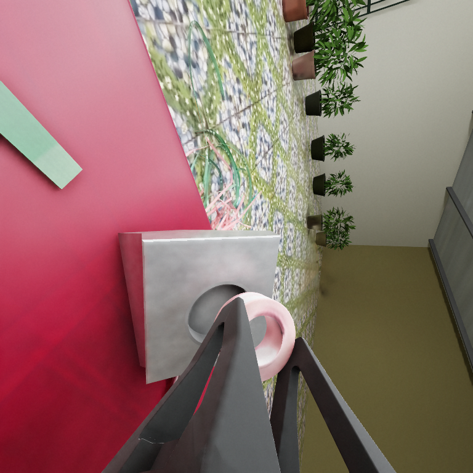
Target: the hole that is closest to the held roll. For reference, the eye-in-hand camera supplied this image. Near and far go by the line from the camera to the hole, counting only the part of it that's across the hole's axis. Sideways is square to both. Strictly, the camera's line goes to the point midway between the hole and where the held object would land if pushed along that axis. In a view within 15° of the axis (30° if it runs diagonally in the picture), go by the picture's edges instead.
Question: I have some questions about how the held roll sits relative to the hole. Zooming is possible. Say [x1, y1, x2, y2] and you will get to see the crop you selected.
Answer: [170, 230, 340, 400]
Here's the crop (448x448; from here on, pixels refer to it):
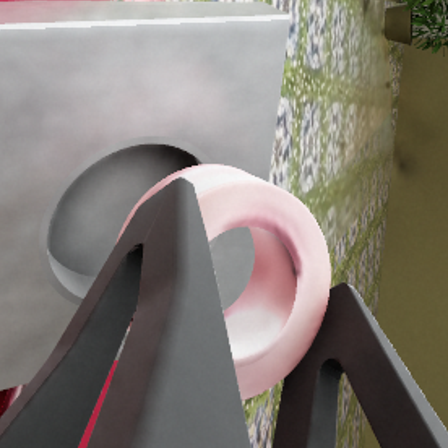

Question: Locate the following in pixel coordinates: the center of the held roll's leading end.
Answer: x=204, y=261

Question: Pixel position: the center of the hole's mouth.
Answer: x=137, y=226

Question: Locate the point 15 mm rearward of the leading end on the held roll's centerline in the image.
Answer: x=233, y=286

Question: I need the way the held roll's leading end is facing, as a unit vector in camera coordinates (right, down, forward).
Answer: [-0.36, 0.03, 0.93]

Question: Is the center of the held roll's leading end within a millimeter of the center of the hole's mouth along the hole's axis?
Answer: No

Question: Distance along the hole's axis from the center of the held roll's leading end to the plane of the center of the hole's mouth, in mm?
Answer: 20.8 mm

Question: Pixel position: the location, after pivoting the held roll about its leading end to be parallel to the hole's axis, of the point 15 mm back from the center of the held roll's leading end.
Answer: x=234, y=305

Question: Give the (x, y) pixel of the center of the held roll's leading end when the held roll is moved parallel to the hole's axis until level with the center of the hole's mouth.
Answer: x=170, y=211

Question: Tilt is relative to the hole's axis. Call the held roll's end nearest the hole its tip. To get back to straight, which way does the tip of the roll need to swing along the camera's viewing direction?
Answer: Toward the camera

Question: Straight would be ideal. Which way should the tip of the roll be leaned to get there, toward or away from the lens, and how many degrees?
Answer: Toward the lens, 15°

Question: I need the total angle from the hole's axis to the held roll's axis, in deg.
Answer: 17°
